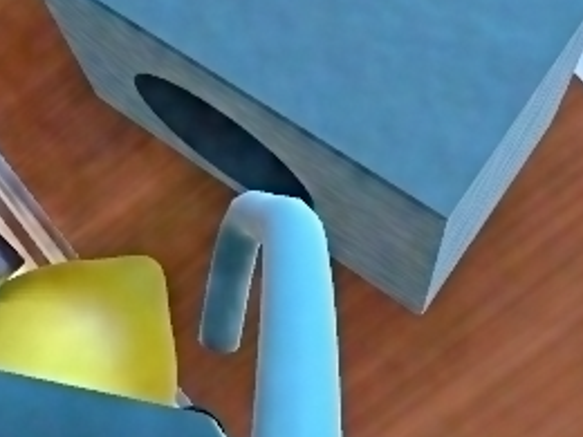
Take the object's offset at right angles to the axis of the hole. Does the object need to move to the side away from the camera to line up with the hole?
Yes

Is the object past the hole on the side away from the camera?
No

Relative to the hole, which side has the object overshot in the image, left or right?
Right

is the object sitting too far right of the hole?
yes
